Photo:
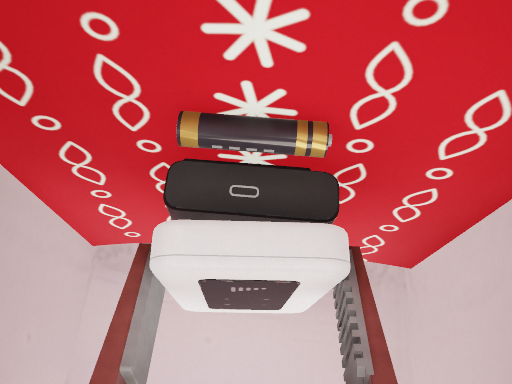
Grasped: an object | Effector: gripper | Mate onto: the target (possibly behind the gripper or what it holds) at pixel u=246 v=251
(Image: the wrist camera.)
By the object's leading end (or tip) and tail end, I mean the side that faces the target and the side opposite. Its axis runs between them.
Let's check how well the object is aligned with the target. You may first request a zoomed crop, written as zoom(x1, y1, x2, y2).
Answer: zoom(110, 90, 390, 370)
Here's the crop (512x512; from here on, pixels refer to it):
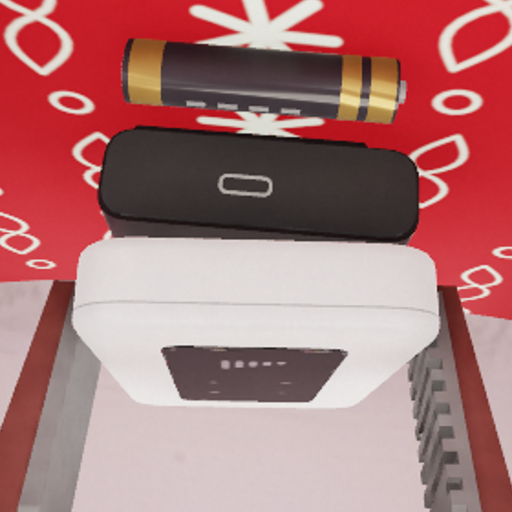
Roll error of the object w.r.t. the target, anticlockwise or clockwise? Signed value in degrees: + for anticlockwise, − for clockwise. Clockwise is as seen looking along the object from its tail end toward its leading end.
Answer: -1
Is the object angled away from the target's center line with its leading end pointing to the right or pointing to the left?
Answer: left
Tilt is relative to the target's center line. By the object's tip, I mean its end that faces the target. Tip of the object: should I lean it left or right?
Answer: Right.
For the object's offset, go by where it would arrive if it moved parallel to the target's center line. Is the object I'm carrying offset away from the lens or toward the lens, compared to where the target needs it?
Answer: It's offset toward the lens.
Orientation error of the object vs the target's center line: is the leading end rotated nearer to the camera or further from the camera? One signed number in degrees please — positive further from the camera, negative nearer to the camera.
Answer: -1
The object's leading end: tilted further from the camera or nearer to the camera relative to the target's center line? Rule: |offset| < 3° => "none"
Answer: none
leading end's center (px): (251, 311)
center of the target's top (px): (250, 294)
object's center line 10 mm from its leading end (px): (250, 359)
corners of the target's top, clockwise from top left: (101, 215), (406, 243), (346, 345), (149, 327)
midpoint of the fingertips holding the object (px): (254, 318)
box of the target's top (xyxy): [101, 215, 406, 345]
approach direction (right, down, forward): [0.08, -0.91, 0.41]
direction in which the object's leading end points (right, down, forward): [0.01, -0.92, 0.39]
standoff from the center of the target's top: 5 mm
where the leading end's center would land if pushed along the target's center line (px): (253, 290)
